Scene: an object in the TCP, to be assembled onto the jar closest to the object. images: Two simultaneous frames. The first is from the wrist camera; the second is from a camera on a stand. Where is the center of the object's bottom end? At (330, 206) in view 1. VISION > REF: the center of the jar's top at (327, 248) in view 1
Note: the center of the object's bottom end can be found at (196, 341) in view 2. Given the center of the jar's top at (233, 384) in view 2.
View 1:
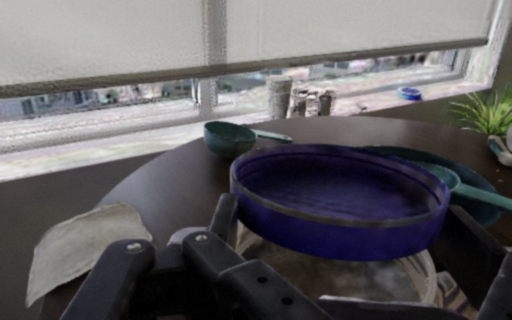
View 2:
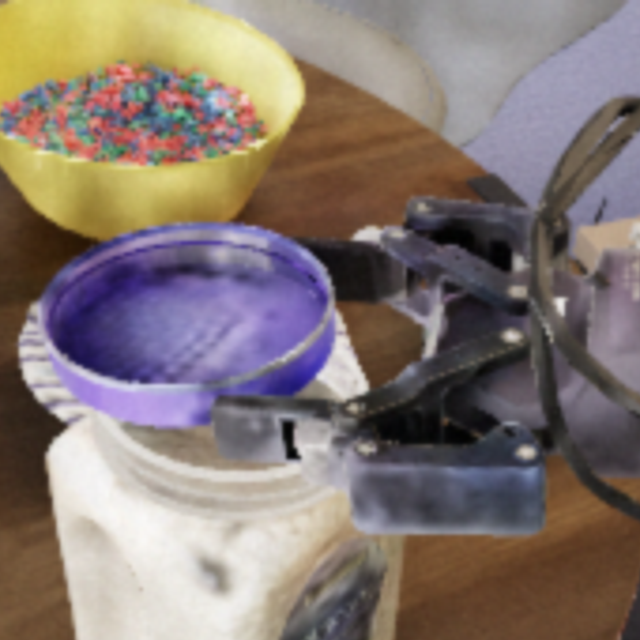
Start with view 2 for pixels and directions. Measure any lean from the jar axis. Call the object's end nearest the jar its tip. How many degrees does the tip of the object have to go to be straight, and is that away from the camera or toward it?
2°, away from the camera

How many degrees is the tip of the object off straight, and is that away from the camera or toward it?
2°, toward the camera

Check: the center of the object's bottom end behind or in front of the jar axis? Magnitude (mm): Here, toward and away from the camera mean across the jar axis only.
4 mm behind

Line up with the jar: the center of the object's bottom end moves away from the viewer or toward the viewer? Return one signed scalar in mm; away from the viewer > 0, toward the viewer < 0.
-4

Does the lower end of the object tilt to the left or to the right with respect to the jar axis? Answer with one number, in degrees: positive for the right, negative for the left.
8
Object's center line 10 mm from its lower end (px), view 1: (333, 185)
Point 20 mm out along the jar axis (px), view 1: (333, 210)
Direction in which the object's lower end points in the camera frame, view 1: [-0.05, 0.95, 0.31]
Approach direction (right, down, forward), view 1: [-0.03, 0.89, 0.45]
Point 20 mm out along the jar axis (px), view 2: (232, 336)
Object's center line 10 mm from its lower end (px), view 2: (191, 315)
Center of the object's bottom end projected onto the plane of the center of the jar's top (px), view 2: (198, 375)
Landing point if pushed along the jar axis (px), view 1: (327, 232)

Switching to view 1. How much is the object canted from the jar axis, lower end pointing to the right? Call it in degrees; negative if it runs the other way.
1
